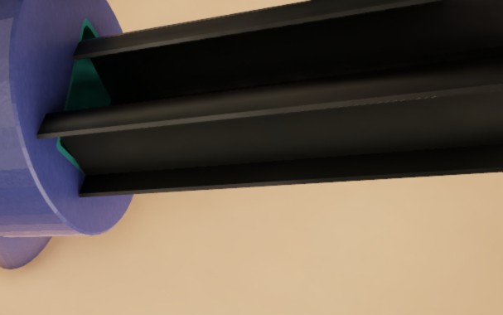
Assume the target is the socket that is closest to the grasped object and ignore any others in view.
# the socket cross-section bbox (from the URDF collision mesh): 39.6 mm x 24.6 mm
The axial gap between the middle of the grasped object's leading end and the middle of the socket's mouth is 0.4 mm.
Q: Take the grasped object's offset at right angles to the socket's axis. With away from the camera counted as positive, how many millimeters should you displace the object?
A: 9 mm
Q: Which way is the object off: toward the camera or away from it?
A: Toward the camera, 9 mm.
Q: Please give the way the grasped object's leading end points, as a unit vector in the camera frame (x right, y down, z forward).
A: [-0.95, 0.05, 0.31]
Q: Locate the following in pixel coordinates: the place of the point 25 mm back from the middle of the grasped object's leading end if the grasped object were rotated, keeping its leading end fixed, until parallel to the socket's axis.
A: (168, 106)
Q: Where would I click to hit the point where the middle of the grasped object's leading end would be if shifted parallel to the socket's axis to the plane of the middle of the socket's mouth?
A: (79, 116)
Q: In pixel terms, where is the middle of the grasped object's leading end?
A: (80, 116)
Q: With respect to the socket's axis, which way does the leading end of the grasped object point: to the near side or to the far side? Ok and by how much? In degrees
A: 1 degree to the far side
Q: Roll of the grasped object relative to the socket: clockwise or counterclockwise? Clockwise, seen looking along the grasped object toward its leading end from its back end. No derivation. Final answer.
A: Clockwise
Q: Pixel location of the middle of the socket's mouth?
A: (94, 105)
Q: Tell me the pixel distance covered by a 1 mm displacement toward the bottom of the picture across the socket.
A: 3.6
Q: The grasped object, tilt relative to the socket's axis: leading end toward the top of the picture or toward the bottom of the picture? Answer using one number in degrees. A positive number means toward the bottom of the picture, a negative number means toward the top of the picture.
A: 1
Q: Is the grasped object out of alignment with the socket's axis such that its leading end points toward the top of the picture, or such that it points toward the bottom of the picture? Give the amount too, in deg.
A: 1 degree down
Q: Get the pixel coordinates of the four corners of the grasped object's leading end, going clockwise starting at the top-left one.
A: (81, 36), (114, 101), (80, 199), (35, 136)
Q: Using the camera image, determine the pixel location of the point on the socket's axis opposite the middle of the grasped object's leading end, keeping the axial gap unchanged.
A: (95, 105)
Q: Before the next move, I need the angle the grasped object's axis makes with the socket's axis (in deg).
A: 1
